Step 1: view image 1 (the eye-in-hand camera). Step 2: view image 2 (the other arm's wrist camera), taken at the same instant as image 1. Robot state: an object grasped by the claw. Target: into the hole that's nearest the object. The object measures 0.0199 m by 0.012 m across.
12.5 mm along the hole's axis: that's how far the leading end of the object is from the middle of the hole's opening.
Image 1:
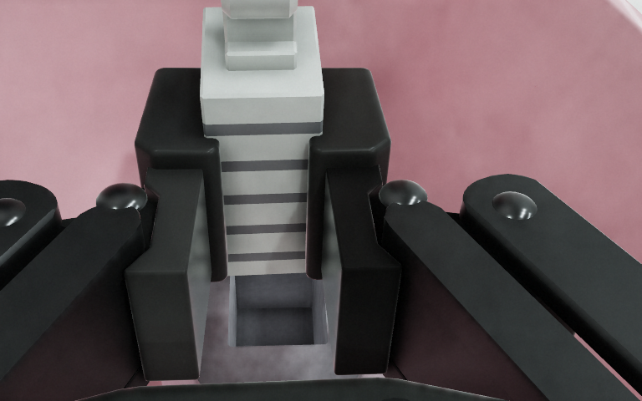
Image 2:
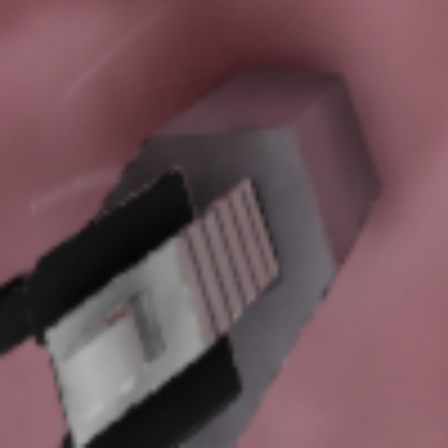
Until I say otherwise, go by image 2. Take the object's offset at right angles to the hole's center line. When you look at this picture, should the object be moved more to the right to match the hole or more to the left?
left
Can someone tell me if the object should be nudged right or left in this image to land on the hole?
It should be nudged left.
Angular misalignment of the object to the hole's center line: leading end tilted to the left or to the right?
right
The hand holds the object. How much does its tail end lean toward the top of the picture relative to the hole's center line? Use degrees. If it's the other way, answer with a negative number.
-1
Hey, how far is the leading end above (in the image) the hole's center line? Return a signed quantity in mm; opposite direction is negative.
2.6
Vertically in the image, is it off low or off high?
High
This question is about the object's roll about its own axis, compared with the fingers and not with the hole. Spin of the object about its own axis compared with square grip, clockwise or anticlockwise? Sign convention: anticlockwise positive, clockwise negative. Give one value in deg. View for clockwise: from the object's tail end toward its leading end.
1
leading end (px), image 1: [265, 211]
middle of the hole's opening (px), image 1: [276, 280]
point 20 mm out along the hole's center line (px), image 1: [278, 186]
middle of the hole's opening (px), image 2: [190, 285]
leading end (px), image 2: [187, 279]
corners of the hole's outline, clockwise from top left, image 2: [92, 290], [254, 177], [285, 280], [120, 401]
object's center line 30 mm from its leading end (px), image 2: [120, 347]
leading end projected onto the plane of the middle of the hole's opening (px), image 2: [203, 259]
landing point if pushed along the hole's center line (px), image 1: [265, 267]
